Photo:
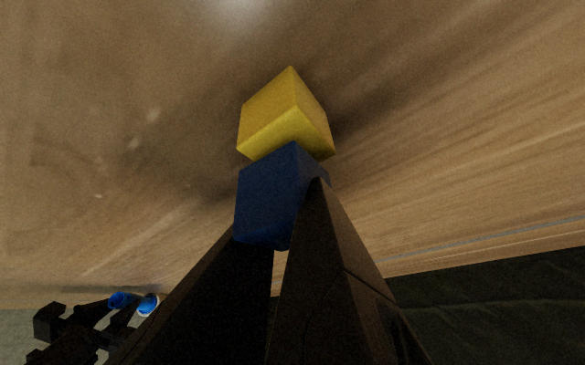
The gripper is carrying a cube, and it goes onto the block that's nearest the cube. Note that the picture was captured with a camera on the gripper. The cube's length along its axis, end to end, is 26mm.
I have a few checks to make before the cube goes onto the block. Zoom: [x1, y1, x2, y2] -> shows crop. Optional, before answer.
[200, 60, 390, 250]
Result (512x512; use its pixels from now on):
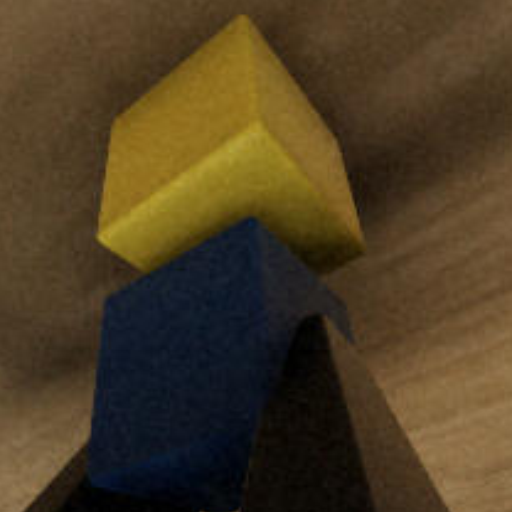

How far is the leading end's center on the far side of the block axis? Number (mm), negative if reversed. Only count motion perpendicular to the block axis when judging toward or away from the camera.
5

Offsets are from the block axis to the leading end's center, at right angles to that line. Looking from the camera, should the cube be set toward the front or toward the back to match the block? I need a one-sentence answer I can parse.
It should be set toward the front.

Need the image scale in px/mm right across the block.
7.3

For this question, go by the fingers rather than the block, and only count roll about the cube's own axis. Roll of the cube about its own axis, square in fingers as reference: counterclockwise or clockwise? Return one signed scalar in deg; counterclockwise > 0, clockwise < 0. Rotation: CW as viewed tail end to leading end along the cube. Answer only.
-0.2

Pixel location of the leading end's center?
[228, 299]

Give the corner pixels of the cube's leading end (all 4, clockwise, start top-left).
[101, 296], [252, 210], [348, 302], [213, 360]

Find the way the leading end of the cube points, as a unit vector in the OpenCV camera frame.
[-0.06, -0.84, 0.53]

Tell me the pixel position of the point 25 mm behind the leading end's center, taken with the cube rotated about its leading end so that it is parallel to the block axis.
[239, 471]

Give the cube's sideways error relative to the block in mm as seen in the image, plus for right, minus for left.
-2 mm

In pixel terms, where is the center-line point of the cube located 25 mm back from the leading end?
[238, 475]

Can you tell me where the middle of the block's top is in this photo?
[237, 249]

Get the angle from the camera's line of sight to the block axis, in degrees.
46.2°

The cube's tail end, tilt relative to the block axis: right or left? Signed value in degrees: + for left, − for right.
0.4

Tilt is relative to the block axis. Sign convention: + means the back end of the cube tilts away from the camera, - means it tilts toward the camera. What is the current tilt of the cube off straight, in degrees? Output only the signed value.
+2.8
